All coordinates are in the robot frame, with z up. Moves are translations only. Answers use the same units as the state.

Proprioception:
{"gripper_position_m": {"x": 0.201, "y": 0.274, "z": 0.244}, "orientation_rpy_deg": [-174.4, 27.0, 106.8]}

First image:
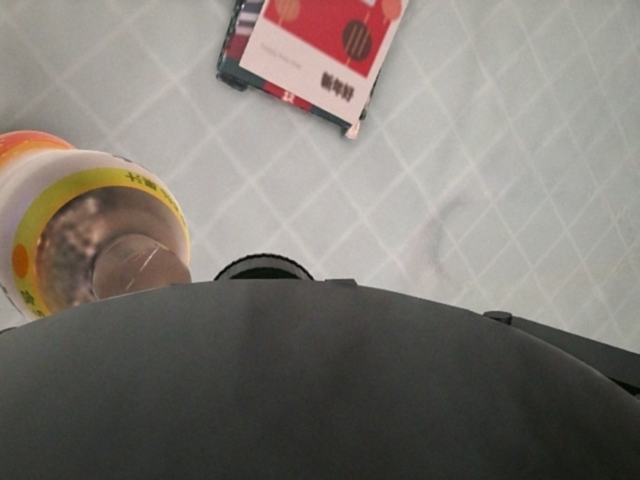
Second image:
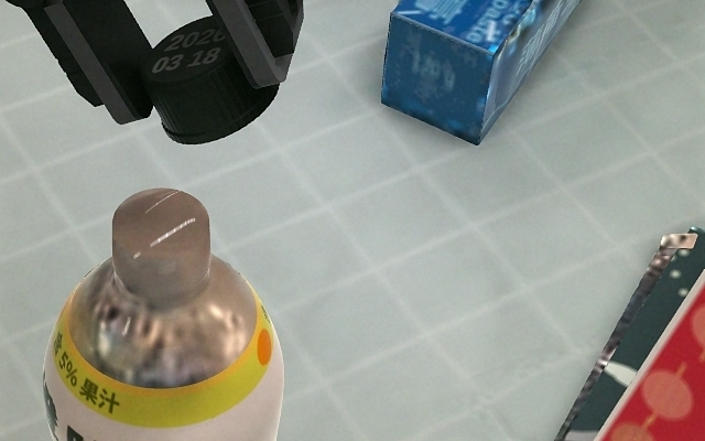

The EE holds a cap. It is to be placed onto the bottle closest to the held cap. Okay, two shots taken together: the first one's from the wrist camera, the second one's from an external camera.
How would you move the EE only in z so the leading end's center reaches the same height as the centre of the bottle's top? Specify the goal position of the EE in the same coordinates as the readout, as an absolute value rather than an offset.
{"x": 0.201, "y": 0.274, "z": 0.203}
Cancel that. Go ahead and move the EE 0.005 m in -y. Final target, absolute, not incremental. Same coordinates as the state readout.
{"x": 0.201, "y": 0.269, "z": 0.244}
